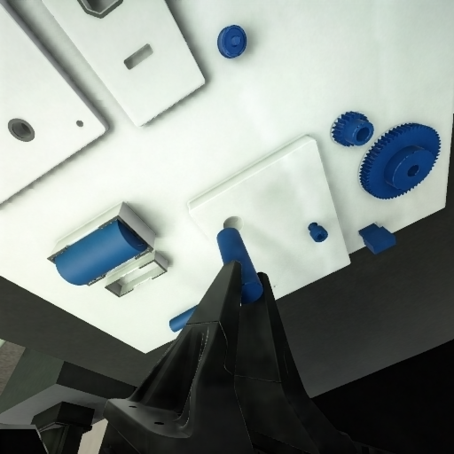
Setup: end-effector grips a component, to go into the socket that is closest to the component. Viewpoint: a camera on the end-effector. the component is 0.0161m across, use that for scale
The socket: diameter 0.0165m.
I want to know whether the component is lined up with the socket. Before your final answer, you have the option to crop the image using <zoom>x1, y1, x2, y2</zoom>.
<zoom>150, 170, 330, 350</zoom>
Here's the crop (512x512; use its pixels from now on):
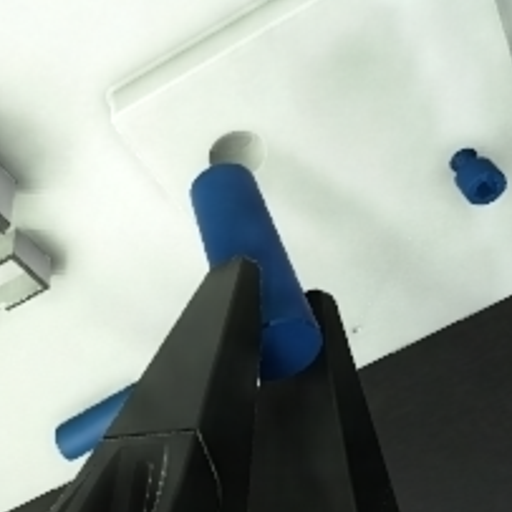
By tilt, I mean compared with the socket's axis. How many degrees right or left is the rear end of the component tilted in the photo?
2° right.
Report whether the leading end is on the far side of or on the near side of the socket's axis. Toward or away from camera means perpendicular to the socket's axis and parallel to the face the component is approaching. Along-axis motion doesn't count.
near side
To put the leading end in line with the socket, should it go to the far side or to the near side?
far side
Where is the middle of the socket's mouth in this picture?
(237, 155)
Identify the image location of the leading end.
(222, 189)
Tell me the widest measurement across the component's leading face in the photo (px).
68 px
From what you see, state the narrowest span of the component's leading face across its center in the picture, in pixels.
53 px
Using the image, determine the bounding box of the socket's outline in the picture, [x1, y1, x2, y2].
[209, 131, 266, 179]
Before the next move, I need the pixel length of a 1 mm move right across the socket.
3.5
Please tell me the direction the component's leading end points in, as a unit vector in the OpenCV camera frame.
[-0.20, -0.55, 0.81]
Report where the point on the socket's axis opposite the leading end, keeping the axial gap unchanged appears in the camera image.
(262, 226)
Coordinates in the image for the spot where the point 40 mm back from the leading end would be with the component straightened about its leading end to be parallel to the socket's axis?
(260, 317)
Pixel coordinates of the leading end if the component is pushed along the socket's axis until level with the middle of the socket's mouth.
(202, 120)
